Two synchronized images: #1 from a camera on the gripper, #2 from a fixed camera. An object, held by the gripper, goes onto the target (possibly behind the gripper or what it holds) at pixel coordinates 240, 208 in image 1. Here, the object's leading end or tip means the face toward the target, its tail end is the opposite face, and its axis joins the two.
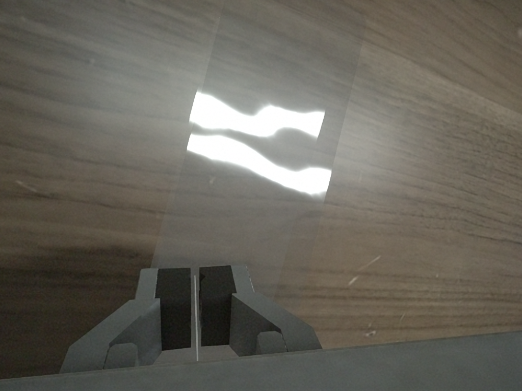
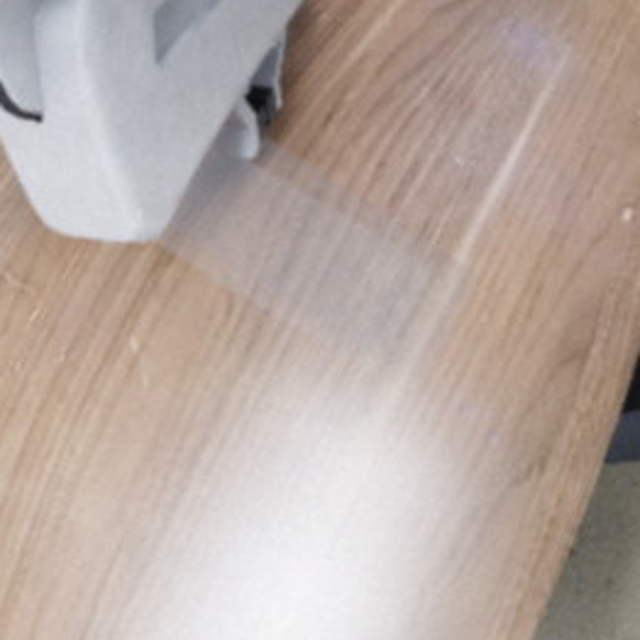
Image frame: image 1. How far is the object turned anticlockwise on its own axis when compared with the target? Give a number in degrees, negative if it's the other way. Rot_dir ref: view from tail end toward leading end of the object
-0.7
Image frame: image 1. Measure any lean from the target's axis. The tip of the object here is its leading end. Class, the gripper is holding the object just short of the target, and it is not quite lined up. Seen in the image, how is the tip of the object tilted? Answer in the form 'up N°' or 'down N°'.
down 4.2°
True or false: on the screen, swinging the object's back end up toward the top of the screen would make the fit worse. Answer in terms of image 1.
True
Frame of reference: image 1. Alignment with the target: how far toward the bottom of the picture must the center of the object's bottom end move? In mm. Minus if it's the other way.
18
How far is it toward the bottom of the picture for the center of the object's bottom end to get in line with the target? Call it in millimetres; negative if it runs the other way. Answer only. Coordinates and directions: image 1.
18
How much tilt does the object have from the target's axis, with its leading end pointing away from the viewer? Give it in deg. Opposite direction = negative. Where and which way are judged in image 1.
1.2
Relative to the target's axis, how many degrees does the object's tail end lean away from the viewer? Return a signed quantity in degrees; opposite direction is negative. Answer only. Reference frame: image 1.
-1.2
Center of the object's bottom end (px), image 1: (262, 169)
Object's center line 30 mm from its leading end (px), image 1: (300, 168)
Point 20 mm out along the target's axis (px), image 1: (257, 216)
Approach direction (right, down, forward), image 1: [-0.38, -0.13, 0.91]
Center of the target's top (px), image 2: (265, 238)
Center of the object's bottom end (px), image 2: (304, 233)
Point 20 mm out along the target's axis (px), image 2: (265, 220)
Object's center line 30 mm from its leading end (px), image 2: (315, 203)
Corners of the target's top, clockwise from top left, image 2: (178, 119), (436, 267), (372, 380), (99, 216)
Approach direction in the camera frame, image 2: [-0.28, 0.21, 0.94]
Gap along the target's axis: 21 mm
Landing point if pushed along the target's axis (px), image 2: (301, 252)
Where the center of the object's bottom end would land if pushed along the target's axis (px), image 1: (243, 166)
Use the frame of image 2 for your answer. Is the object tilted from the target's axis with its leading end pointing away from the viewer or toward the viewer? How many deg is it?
Away, 1.2°
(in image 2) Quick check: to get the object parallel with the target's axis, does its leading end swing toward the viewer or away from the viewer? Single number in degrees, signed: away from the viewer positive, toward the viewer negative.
-1.2
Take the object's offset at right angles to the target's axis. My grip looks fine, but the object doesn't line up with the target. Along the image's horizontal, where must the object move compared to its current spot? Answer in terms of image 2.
To the left of it.
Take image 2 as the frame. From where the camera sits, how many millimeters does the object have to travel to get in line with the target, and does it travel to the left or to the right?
18 mm, to the left
